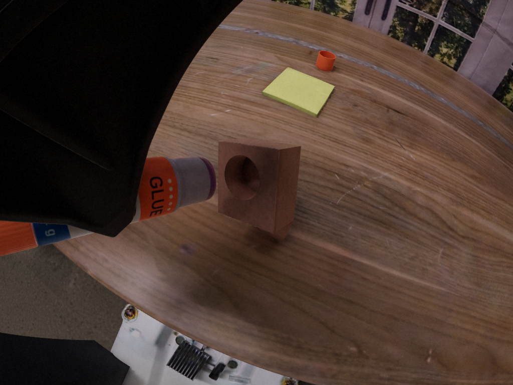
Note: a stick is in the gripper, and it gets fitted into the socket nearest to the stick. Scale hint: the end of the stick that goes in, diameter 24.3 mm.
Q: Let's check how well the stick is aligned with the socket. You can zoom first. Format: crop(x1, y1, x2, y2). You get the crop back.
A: crop(130, 80, 320, 270)
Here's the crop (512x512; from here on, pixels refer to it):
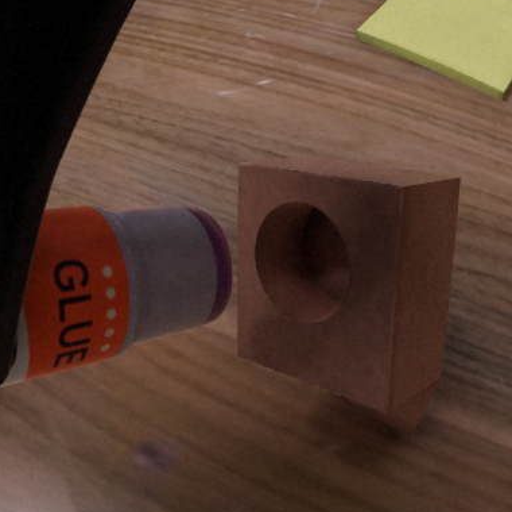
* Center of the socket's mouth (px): [299, 262]
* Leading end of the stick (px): [201, 264]
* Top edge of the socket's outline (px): [283, 203]
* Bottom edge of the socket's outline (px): [315, 322]
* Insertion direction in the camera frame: [0.60, -0.23, 0.77]
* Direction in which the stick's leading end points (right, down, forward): [0.64, -0.16, 0.75]
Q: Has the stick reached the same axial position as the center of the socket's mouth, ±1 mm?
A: No
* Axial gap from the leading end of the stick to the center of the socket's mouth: 0.0244 m
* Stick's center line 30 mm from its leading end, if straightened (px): [72, 298]
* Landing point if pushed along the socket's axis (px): [281, 243]
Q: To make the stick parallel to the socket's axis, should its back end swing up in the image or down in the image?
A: Down
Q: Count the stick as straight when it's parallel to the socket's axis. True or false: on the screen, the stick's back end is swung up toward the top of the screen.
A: True
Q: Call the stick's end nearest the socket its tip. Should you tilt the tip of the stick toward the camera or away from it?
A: away
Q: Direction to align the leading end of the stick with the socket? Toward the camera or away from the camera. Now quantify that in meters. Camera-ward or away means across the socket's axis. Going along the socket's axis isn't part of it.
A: Toward, 0.0037 m
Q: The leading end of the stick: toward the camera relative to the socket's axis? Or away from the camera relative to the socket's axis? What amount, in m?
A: Away, 0.0037 m
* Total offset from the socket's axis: 0.0063 m
